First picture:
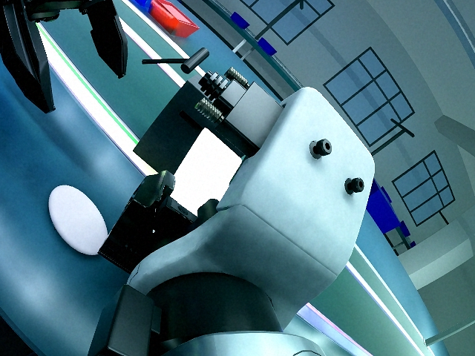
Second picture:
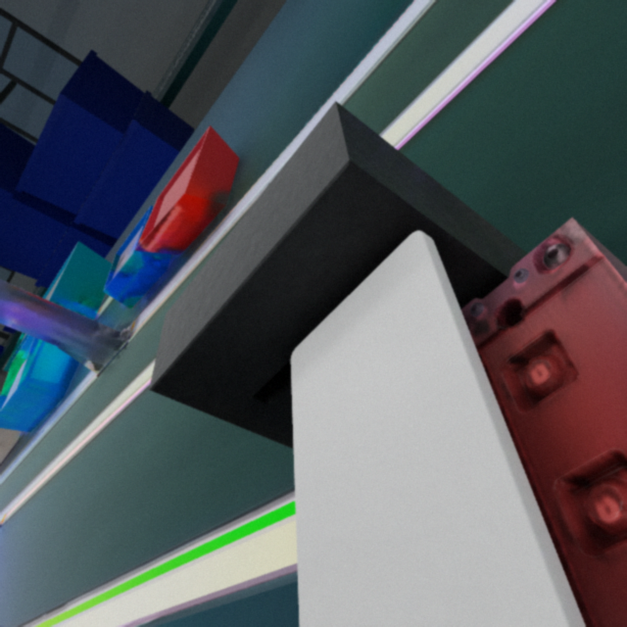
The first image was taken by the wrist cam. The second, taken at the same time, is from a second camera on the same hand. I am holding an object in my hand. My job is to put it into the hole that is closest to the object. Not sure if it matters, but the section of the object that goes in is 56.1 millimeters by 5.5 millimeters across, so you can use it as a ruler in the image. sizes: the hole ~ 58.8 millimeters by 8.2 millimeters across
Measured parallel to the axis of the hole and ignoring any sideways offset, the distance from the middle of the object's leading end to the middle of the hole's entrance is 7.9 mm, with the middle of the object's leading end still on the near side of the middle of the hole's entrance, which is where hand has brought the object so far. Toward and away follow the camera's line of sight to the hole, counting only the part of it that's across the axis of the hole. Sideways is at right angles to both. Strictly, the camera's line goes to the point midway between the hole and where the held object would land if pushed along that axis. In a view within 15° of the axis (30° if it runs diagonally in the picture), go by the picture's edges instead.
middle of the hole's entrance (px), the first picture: (199, 129)
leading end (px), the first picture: (222, 144)
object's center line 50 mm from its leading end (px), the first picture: (213, 167)
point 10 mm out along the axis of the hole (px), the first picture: (196, 132)
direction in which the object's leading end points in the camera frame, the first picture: [0.13, -0.55, 0.83]
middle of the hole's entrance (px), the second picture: (312, 354)
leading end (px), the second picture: (355, 298)
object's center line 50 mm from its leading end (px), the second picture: (381, 446)
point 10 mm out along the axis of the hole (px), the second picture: (314, 376)
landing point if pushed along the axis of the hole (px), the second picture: (352, 281)
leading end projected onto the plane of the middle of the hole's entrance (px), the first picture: (223, 141)

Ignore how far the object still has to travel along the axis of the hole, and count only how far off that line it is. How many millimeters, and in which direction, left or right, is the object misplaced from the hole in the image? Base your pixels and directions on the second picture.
15.0 mm, right

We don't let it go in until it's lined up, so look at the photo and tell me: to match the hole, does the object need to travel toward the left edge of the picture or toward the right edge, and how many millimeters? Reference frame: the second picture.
Toward the left edge, 15.0 mm

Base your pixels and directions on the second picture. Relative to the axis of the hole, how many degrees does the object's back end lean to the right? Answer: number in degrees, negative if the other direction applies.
0

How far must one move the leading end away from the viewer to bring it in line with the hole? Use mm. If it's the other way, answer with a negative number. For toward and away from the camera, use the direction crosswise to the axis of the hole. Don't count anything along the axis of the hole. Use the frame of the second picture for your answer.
28.5

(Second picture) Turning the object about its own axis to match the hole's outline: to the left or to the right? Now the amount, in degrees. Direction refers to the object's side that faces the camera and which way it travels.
right, 1 deg

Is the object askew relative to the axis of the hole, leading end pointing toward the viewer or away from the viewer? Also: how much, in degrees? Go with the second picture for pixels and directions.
0 deg
